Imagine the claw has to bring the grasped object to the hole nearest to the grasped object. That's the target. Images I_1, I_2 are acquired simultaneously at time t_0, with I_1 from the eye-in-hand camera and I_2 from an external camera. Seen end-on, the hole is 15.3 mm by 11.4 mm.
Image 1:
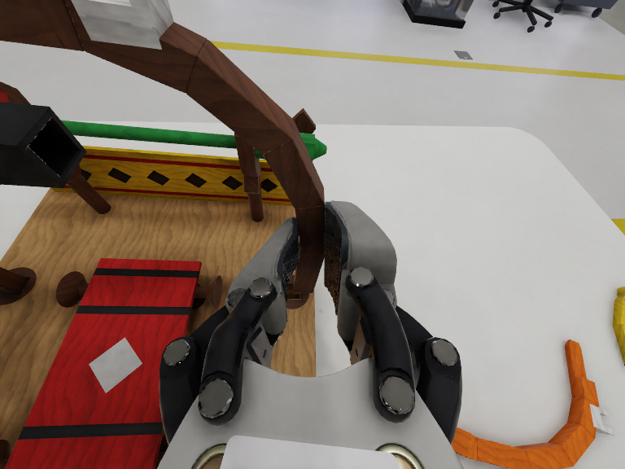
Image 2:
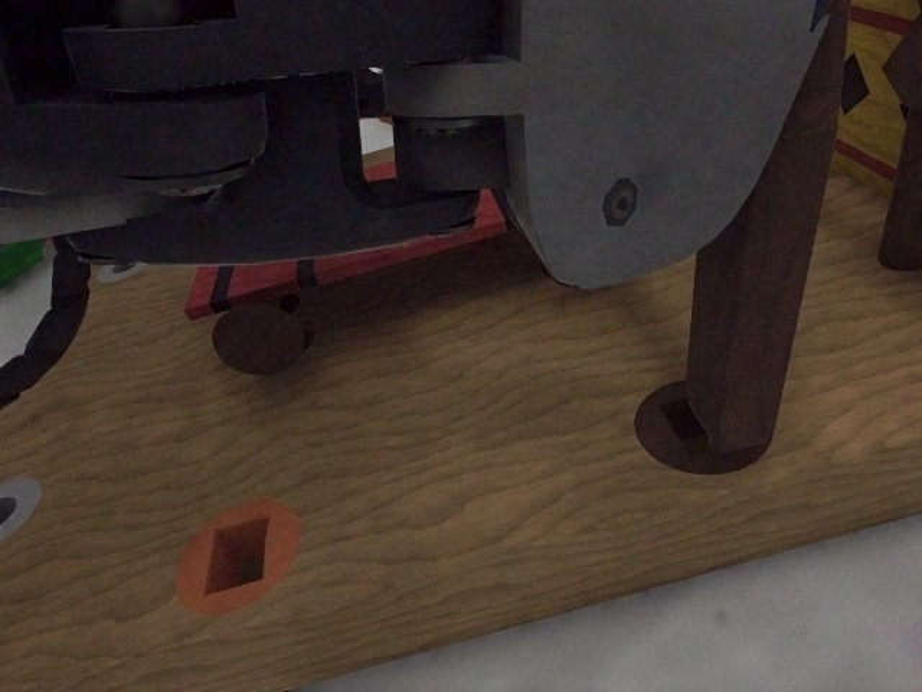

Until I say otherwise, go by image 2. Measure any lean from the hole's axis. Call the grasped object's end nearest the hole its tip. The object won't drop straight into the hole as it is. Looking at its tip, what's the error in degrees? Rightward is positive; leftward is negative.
-3°
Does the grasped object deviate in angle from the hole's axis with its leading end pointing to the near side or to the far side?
Near side
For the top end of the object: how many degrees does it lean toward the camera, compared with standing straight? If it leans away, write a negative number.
-2°
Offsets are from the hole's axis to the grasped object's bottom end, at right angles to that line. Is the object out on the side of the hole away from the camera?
No
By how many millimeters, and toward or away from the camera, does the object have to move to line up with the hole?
7 mm away from the camera.
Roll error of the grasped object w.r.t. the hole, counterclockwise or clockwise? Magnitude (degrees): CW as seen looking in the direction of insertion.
Clockwise, 1°
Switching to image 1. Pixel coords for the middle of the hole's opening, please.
(292, 291)
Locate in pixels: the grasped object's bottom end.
(302, 287)
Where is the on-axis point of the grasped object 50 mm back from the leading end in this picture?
(309, 256)
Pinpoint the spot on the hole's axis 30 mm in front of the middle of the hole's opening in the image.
(294, 278)
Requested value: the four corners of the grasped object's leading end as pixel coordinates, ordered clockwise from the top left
(294, 281), (311, 282), (311, 293), (294, 293)
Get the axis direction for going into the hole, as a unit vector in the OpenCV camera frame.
[-0.12, 0.50, 0.86]
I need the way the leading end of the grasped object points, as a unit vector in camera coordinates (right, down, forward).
[-0.12, 0.56, 0.82]
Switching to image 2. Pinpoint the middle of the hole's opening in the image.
(701, 423)
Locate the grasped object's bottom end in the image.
(725, 425)
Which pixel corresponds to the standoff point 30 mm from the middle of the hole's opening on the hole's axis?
(703, 313)
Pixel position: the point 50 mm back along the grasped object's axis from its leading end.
(758, 194)
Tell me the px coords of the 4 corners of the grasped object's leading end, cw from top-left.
(688, 408), (732, 398), (766, 445), (718, 455)
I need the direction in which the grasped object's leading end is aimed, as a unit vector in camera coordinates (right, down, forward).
[0.15, 0.78, 0.61]
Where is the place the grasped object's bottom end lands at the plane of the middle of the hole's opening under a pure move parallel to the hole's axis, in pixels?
(724, 448)
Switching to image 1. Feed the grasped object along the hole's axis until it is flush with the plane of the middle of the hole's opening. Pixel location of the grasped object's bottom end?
(302, 290)
